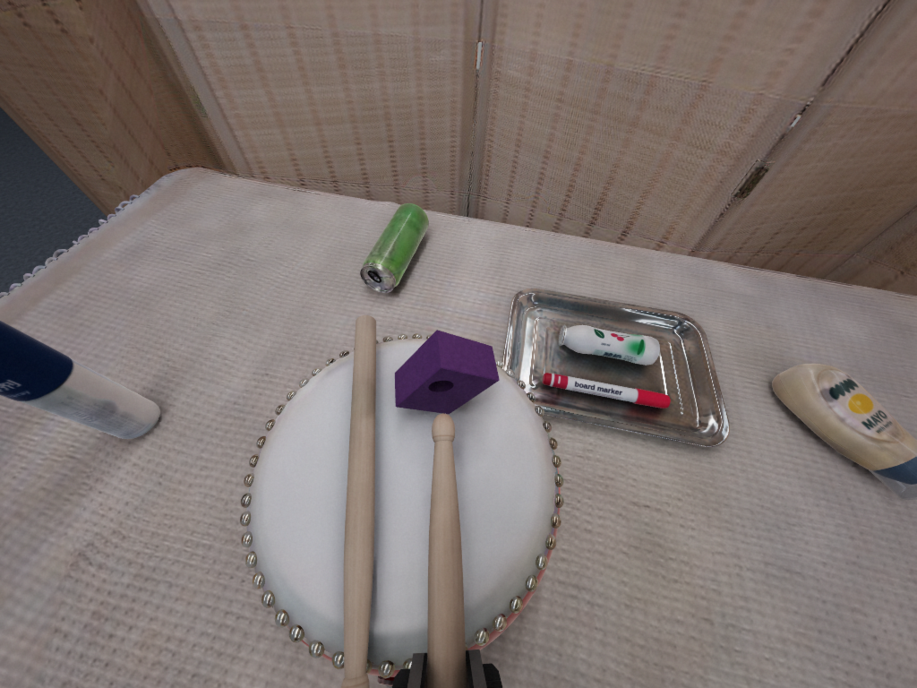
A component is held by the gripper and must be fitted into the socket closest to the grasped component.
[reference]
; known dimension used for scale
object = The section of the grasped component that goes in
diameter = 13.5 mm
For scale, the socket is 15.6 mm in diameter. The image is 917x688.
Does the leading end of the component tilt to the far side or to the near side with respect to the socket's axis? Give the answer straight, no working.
near side

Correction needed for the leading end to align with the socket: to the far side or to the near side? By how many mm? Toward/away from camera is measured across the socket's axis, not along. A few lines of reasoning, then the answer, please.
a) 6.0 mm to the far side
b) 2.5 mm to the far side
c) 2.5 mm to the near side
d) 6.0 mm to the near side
Leading end at [443, 413], socket at [441, 386]
Gap along the axis ≈ 16.7 mm
Pushed straight in, it lands at [440, 388]
Its miss has a component of 1.8 px to the far side
Scale that way ≈ 0.71 px/mm
Offset = 1.8 / 0.71 = 2.5 mm
Answer: c

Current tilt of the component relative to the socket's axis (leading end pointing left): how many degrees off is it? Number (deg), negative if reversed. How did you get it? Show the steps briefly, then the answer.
Leading end at [443, 413]
50 mm back along its center line: [444, 507]
If it were straight, that would be at [453, 506]
The difference has a component of 8.6 px left
At about 1.94 px/mm, that's 8.6 / 1.94 = 4.4 mm
Its rear end leans asin(4.4 / 50) = 5° that way, so its leading end points right
Answer: -5

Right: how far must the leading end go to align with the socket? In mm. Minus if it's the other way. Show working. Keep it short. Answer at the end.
Leading end at [443, 413], socket at [441, 386]
Gap along the axis ≈ 16.7 mm
Pushed straight in, it lands at [440, 388]
Its miss has a component of 0.8 px left
Scale that way ≈ 1.62 px/mm
Offset = 0.8 / 1.62 = 0.5 mm
Answer: 0.5
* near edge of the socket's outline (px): [440, 380]
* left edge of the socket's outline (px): [428, 387]
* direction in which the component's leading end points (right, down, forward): [-0.04, -0.89, 0.45]
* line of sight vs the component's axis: 75°
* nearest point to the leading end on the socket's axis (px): [443, 412]
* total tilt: 8°
